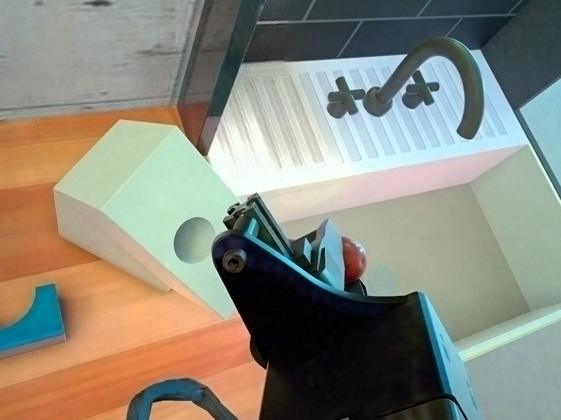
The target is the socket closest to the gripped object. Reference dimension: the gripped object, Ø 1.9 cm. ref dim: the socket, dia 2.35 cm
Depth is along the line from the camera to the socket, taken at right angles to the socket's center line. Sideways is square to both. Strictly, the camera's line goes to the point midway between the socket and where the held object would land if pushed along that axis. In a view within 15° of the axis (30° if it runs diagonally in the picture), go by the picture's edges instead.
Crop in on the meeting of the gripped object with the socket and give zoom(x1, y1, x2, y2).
zoom(140, 180, 250, 290)
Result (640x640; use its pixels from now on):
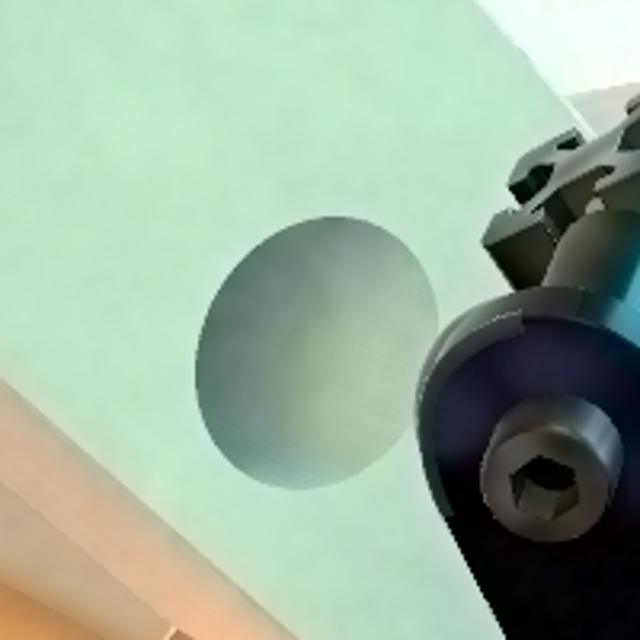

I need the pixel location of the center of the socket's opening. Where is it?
(320, 353)

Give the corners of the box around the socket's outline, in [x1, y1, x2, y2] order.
[194, 217, 439, 489]

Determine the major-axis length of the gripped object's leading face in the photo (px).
208 px

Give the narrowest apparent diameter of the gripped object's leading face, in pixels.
144 px

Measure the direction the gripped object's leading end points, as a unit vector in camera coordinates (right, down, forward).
[-0.79, -0.02, 0.61]

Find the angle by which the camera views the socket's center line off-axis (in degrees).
34.6°

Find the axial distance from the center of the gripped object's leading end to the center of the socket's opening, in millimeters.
20.6 mm

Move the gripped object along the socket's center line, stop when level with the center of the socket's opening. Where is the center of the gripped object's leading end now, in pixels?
(340, 345)

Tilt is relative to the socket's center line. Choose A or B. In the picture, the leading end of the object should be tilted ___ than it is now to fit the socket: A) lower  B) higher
B

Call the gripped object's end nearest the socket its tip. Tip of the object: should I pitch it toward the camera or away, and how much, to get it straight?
Away, 6.9°

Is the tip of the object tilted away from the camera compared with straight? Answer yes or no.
no

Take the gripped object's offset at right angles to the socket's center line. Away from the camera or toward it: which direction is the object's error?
Away from the camera.

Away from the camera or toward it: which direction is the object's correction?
Toward the camera.
